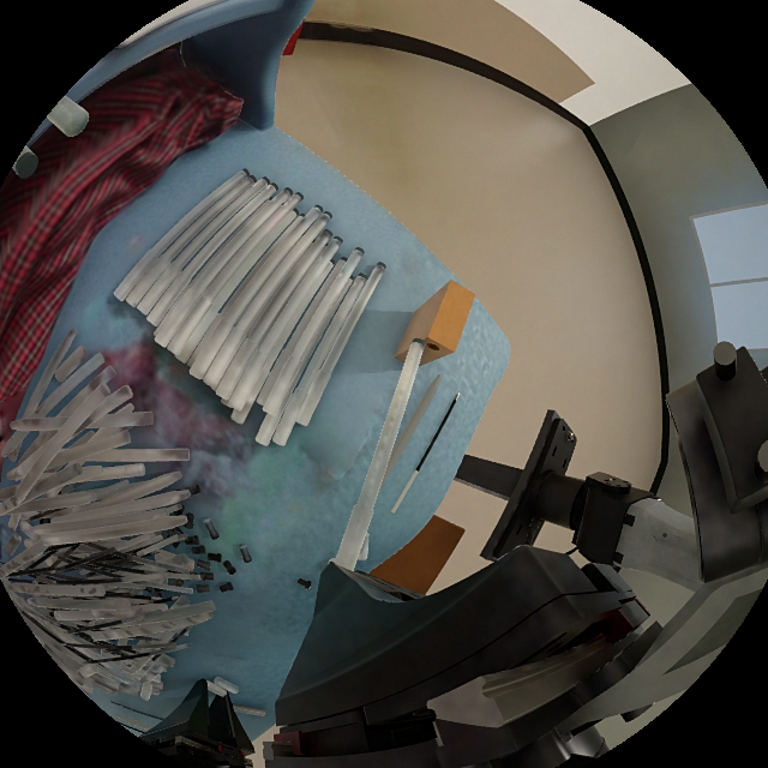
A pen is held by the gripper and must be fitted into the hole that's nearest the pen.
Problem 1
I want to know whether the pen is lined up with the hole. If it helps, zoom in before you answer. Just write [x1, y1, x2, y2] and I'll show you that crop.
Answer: [360, 280, 480, 400]
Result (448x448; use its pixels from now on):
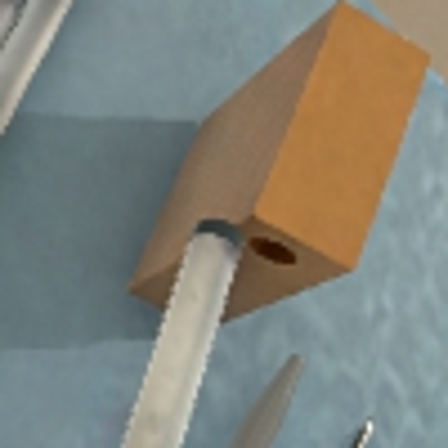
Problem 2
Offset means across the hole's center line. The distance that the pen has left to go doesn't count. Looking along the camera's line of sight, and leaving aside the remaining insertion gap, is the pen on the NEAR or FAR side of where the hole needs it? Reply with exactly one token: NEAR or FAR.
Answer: NEAR
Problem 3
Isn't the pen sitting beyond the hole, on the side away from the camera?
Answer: No
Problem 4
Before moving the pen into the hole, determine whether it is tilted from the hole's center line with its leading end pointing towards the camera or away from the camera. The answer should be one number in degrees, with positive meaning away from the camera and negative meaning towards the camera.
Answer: 13.2
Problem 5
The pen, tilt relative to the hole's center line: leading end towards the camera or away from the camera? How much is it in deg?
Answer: 13.2° away
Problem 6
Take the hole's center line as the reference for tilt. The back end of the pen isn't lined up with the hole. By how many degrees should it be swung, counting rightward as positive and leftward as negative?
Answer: -4.9°
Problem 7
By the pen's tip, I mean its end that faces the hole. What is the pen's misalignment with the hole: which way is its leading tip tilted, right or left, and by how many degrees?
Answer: Left, 4.9 degrees
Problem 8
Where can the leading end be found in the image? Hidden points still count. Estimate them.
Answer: (219, 230)
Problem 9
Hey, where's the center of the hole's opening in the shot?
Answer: (272, 251)
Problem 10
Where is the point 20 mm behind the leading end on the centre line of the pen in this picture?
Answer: (188, 329)
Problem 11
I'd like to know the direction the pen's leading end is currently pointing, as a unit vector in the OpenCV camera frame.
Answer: [0.30, -0.85, 0.42]
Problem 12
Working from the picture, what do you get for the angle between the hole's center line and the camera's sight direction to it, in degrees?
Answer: 68.3
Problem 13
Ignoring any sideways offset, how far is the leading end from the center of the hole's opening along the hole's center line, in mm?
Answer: 2.7 mm
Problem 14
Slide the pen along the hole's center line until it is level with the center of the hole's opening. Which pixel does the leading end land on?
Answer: (225, 217)
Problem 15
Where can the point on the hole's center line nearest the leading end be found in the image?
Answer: (267, 264)
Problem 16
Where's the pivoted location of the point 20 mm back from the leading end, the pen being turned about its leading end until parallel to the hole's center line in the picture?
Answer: (175, 336)
